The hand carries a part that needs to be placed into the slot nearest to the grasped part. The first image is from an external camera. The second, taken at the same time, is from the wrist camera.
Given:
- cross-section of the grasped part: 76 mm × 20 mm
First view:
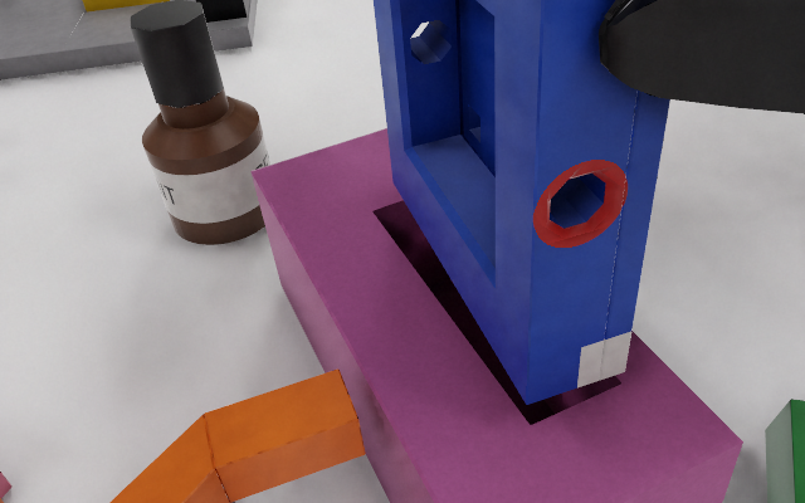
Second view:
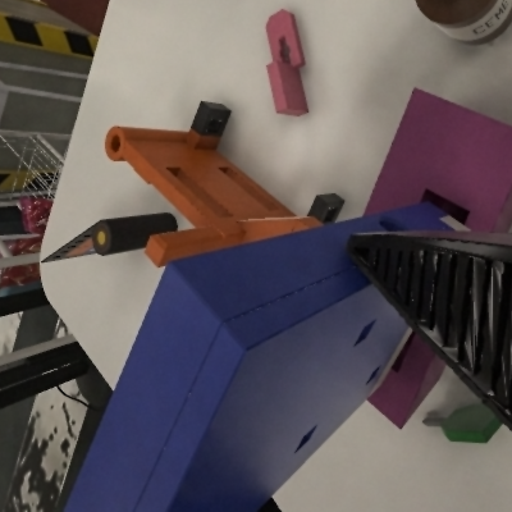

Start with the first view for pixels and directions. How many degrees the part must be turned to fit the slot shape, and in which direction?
5.7° counterclockwise

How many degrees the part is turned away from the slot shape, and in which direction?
5.7° clockwise

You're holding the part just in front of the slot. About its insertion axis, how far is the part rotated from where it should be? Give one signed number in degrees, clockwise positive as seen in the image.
+5.7°

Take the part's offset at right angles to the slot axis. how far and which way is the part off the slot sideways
2.7 mm right

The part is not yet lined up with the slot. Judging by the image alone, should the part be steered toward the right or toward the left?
Toward the left

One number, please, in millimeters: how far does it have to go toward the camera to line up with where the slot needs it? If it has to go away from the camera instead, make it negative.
-1.6 mm

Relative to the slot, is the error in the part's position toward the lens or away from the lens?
Toward the lens
